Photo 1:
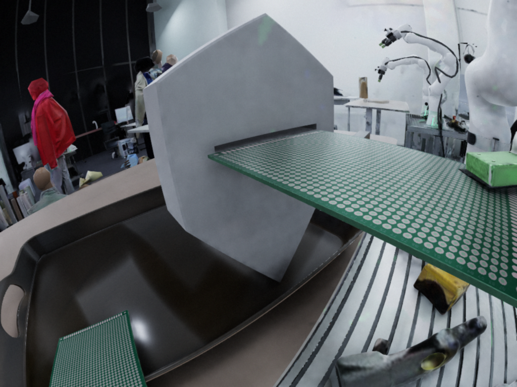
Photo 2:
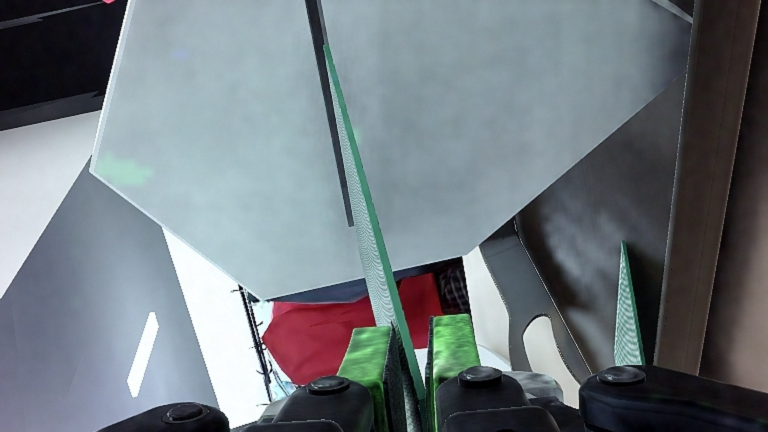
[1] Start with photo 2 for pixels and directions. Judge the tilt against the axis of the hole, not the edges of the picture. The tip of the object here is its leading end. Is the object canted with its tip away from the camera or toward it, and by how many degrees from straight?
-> Tip toward the camera, 4°
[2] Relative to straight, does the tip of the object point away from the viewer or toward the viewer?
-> toward
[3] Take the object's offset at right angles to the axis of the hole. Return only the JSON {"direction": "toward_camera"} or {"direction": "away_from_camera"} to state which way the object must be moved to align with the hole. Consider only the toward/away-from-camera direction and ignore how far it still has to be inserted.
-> {"direction": "toward_camera"}
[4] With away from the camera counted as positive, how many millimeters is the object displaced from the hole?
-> 8.9 mm
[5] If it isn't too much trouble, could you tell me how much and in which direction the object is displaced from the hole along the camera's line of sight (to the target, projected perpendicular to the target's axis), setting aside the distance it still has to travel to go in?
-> 8.9 mm away from the camera
